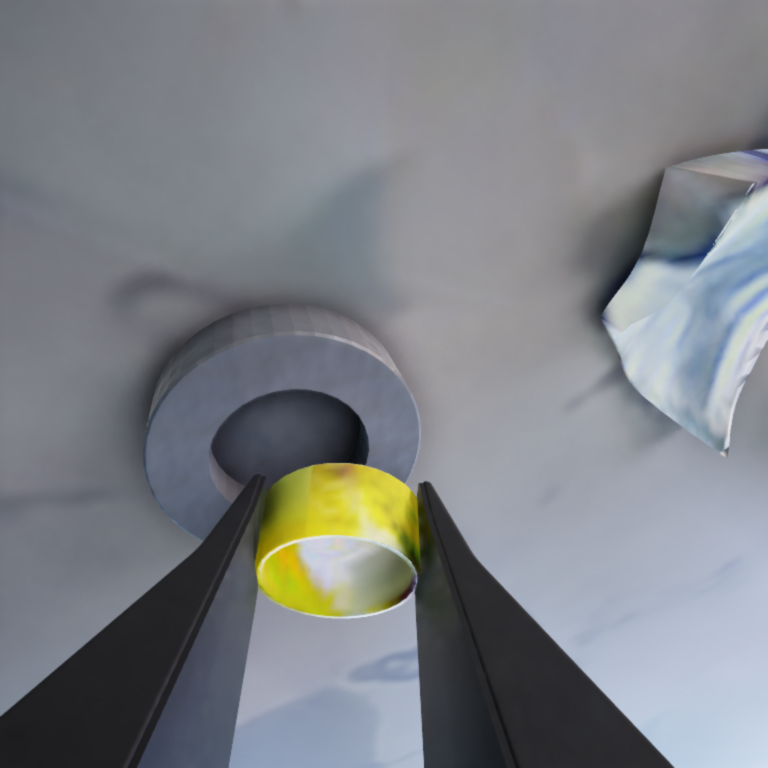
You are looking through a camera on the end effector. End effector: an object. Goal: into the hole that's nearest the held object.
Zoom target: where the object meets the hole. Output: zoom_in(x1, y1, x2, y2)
zoom_in(30, 290, 480, 740)
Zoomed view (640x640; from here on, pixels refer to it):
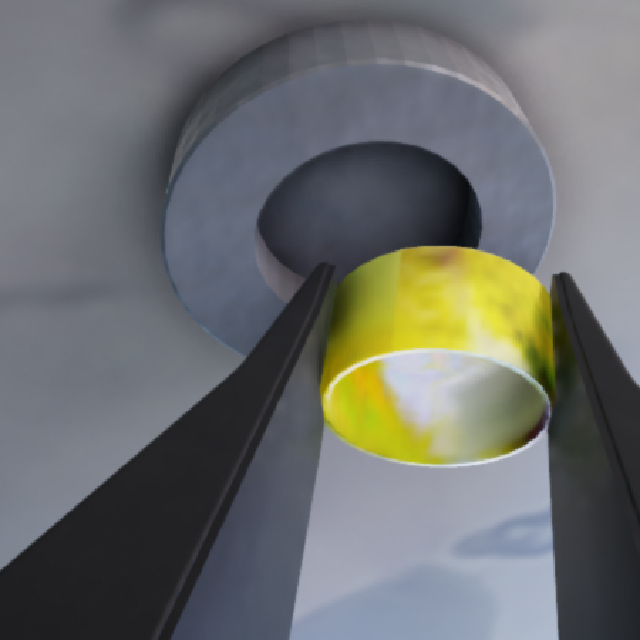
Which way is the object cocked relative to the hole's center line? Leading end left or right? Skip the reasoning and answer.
Right
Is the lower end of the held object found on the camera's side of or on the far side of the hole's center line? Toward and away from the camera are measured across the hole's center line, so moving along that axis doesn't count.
Far side
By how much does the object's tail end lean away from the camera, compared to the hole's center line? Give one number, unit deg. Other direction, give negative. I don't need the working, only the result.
9
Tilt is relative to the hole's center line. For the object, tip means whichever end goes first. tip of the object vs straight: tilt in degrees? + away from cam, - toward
-9°
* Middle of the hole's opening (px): [372, 238]
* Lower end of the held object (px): [444, 315]
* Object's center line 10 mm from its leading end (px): [440, 367]
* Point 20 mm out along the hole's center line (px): [385, 313]
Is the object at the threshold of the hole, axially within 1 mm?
No
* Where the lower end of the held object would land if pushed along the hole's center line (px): [426, 252]
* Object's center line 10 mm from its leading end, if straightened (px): [455, 358]
